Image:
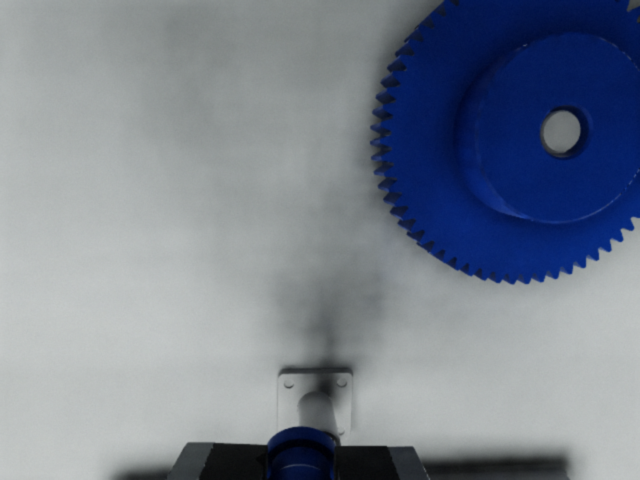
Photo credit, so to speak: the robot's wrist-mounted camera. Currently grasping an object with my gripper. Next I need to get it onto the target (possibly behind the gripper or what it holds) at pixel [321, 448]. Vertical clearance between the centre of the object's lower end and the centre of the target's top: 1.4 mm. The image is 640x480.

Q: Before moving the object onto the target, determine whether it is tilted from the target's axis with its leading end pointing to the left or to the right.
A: Right
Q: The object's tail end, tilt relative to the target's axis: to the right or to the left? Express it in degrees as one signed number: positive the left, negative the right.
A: +5
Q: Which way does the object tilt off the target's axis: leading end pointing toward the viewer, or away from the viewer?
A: Toward
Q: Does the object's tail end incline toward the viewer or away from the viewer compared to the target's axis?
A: Away
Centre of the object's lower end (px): x=301, y=453
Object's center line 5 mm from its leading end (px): x=300, y=474
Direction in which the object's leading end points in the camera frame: [-0.01, -0.35, 0.94]
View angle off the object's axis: 46°
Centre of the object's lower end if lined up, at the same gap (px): x=321, y=452
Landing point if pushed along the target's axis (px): x=300, y=449
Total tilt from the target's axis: 11°
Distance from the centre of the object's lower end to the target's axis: 4 mm
